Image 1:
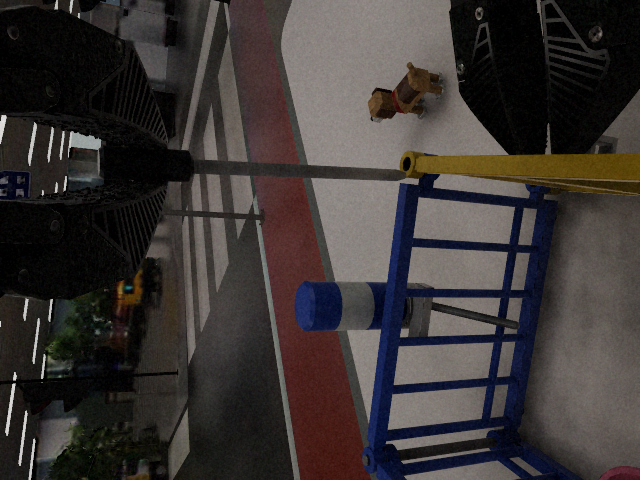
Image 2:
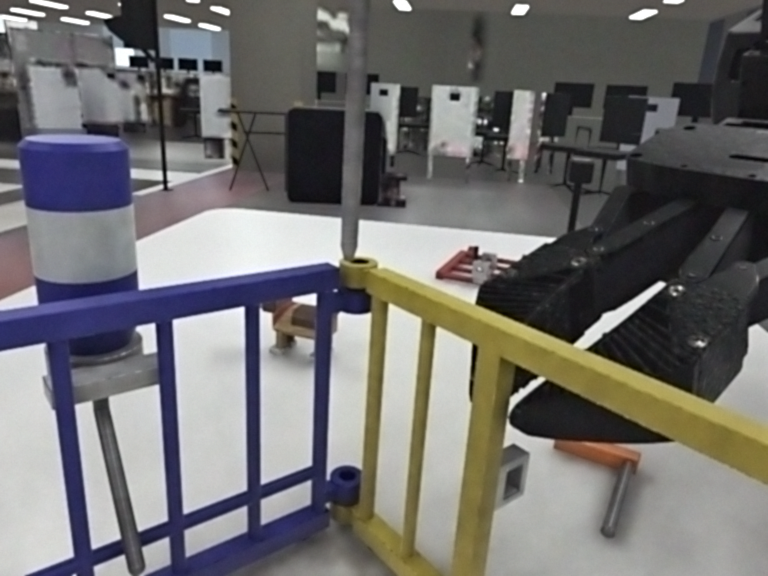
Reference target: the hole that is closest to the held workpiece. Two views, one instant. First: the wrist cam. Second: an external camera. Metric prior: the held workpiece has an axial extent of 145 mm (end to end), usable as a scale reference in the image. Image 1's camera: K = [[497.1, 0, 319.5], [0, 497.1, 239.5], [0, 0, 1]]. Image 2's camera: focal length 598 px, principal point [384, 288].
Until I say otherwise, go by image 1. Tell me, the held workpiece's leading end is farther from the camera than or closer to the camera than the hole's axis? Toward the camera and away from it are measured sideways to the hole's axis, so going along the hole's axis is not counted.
closer
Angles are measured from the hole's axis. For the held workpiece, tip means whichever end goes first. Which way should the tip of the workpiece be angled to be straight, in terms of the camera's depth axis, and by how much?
Toward the camera, 5°
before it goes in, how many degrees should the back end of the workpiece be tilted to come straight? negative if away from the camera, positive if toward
-5°
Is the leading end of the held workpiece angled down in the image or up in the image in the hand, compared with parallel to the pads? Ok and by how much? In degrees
0°
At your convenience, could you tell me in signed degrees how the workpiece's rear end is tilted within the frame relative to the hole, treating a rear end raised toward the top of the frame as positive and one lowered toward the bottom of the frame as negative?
-3°
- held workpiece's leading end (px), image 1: [404, 175]
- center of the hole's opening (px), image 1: [406, 164]
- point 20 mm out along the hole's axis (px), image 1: [373, 159]
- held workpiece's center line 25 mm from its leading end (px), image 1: [363, 173]
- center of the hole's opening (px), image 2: [358, 261]
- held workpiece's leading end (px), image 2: [348, 259]
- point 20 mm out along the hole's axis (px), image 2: [361, 205]
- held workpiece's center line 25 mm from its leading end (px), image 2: [351, 189]
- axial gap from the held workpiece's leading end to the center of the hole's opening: 1.9 mm
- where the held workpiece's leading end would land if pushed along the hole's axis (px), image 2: [348, 265]
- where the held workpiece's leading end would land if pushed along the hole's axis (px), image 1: [407, 176]
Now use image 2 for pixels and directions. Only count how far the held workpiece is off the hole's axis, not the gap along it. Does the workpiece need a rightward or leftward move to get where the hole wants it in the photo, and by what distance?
Rightward, 3.6 mm
